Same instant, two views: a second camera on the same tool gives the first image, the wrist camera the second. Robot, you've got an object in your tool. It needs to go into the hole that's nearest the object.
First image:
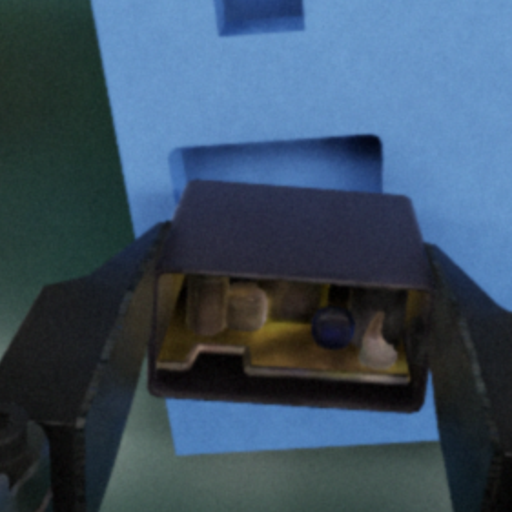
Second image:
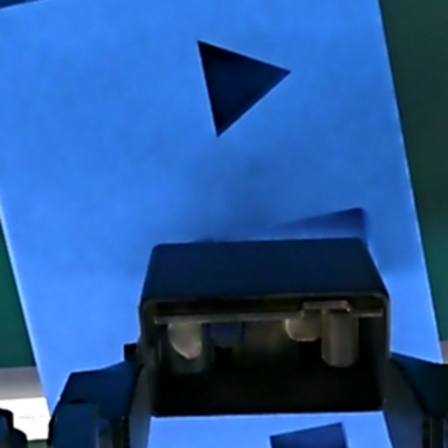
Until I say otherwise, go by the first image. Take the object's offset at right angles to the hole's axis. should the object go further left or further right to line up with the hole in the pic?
further left
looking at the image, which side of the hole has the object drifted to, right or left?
right
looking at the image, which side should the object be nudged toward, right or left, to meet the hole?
left
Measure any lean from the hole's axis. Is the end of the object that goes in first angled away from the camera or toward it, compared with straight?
away
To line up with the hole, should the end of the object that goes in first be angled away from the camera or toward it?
toward
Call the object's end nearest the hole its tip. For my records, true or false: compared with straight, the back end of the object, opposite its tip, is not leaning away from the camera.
True
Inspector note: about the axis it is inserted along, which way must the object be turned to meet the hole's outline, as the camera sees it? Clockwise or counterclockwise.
counterclockwise
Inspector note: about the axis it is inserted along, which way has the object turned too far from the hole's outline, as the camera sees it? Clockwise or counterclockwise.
clockwise
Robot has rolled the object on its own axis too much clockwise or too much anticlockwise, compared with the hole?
clockwise
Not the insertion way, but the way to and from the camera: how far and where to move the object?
1 mm closer to the camera
